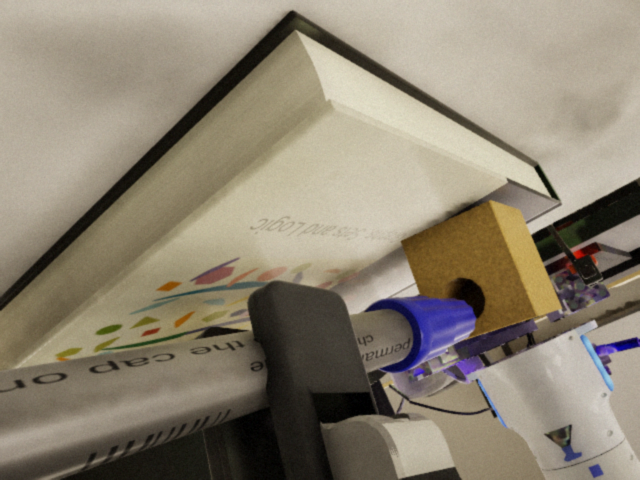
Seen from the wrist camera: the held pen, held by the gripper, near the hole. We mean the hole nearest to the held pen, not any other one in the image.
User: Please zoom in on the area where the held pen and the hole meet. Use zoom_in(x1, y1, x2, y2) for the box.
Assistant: zoom_in(360, 240, 530, 410)
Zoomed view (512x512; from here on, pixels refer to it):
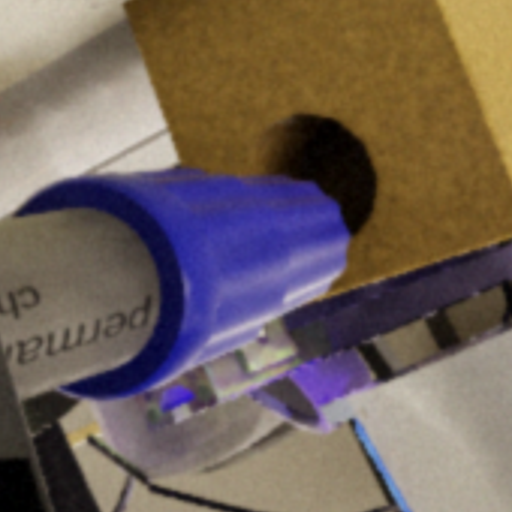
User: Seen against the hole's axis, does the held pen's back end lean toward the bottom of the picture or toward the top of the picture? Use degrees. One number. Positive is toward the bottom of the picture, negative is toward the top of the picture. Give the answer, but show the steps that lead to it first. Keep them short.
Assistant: Leading end at (294, 236)
50 mm back along its center line: (86, 288)
If it were straight, that would be at (87, 282)
The difference has a component of 6.1 px toward the bottom of the picture
At about 11.78 px/mm, that's 6.1 / 11.78 = 0.5 mm
Its back end leans asin(0.5 / 50) = 1° that way, so its leading end points toward the top of the picture
Answer: 1
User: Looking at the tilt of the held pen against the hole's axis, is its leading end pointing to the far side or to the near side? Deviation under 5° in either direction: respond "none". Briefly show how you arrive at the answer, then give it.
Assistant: If it were straight, the held pen would be seen about 21° from end-on
It's seen about 21° from end-on
Its back end leans 21 - 21 = 0°
Answer: none
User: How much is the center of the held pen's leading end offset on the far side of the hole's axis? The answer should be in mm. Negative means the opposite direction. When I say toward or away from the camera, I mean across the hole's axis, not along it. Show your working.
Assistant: Leading end at (294, 236), hole at (308, 182)
Gap along the axis ≈ 15.5 mm
Pushed straight in, it lands at (341, 226)
Its miss has a component of 23.0 px to the near side
Scale that way ≈ 8.04 px/mm
Offset = 23.0 / 8.04 = 2.9 mm
Answer: -2.9
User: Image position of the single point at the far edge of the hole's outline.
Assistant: (243, 195)
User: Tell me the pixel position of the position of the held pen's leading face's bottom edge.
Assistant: (308, 296)
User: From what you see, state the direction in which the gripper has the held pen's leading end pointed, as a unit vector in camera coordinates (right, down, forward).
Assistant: [0.57, 0.03, 0.82]
